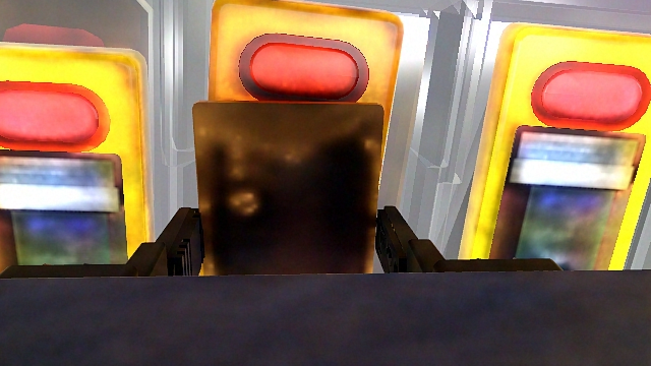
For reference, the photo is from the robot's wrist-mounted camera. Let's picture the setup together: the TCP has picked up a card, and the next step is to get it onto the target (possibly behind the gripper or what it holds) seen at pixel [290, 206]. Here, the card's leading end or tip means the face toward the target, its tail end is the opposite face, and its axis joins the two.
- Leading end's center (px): x=288, y=234
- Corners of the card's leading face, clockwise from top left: x=192, y=100, x=383, y=102, x=366, y=343, x=209, y=345
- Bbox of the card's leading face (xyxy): [192, 100, 383, 345]
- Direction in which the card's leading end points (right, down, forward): [-0.06, -0.40, 0.91]
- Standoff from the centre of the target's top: 10.5 mm
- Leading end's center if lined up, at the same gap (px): x=290, y=219
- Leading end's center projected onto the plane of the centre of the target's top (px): x=288, y=220

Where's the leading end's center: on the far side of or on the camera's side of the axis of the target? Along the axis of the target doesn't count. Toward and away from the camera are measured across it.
Far side

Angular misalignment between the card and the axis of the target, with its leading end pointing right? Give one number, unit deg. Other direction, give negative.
1

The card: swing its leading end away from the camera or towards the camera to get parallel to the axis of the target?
Away

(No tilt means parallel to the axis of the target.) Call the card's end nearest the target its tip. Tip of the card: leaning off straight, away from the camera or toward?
Toward

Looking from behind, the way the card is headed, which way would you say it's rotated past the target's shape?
Counterclockwise.

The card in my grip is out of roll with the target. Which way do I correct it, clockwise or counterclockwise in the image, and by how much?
Clockwise, by 5°.

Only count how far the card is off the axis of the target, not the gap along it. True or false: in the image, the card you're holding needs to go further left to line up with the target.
False

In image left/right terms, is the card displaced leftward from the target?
Yes
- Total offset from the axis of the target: 5.3 mm
